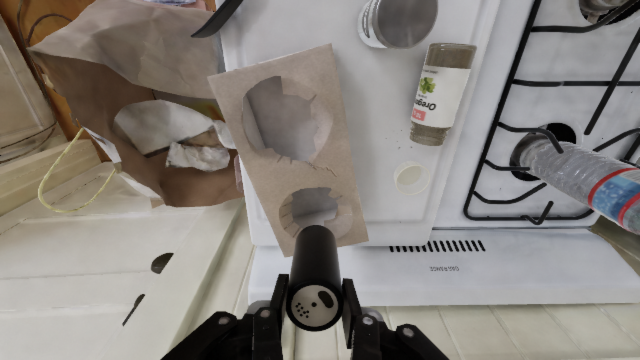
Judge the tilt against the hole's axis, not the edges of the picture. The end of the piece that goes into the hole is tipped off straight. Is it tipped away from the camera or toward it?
away
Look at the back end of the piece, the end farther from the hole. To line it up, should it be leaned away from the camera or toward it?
Away
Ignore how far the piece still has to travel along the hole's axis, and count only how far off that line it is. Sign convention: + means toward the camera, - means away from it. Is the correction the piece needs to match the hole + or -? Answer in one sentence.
The correction is +.
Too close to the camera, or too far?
Too far.
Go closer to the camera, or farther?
Closer.
